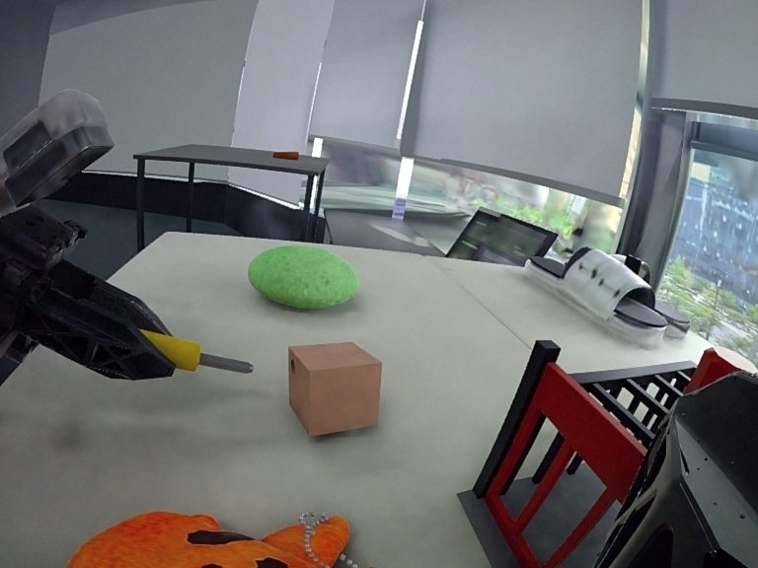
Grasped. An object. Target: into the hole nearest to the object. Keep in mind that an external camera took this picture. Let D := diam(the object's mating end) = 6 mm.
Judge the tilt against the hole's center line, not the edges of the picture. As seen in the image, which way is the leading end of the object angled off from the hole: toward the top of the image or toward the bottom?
bottom
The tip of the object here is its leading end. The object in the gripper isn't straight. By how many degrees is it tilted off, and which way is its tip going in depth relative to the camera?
5°, tip away from the camera
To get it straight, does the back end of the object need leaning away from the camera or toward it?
Away from the camera
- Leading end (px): [252, 368]
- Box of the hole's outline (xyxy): [290, 359, 295, 374]
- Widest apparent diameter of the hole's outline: 15 px
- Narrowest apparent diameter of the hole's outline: 4 px
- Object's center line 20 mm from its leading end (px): [214, 361]
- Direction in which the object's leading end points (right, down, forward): [0.84, 0.24, 0.49]
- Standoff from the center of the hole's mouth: 21.2 mm
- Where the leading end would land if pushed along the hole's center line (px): [292, 365]
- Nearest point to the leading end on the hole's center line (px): [252, 369]
